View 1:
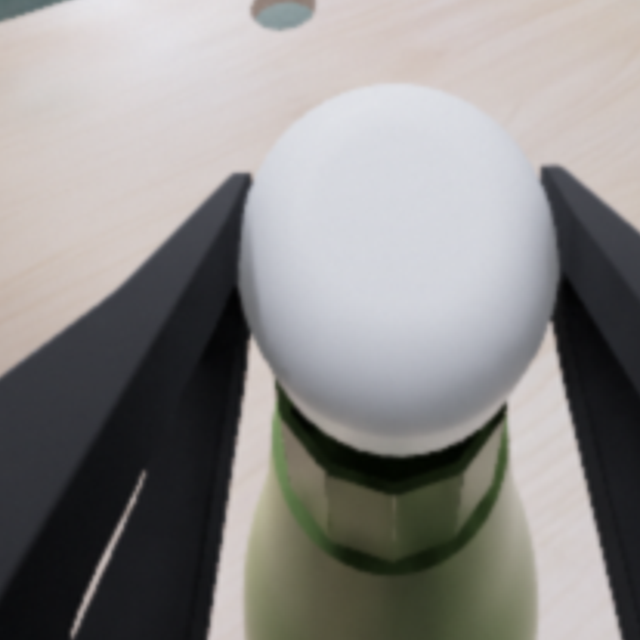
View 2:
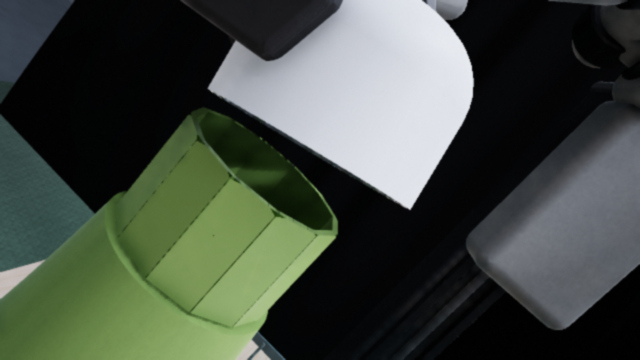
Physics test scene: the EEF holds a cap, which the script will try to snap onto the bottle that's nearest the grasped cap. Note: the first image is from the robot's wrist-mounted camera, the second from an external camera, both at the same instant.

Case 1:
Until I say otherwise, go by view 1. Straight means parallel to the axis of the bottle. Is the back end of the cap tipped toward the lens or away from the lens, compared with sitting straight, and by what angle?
Toward the lens, 15°
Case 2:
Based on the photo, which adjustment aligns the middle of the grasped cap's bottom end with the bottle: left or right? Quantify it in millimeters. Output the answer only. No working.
Left, 0.6 mm
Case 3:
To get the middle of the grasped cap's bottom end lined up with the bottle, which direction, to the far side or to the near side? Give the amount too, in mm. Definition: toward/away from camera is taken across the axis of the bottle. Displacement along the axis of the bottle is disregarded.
Near side, 5.4 mm
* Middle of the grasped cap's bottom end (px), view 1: [396, 278]
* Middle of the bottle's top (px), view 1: [391, 344]
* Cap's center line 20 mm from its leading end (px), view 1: [398, 238]
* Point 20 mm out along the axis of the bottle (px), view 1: [392, 272]
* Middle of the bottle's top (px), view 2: [269, 170]
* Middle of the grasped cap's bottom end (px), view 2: [309, 151]
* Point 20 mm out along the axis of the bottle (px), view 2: [335, 93]
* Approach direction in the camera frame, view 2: [-0.65, 0.73, 0.20]
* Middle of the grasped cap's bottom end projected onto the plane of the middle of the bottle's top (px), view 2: [279, 185]
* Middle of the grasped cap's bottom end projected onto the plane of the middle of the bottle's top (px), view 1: [395, 309]
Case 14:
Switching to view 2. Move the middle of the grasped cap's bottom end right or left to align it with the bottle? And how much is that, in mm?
Left, 3.4 mm
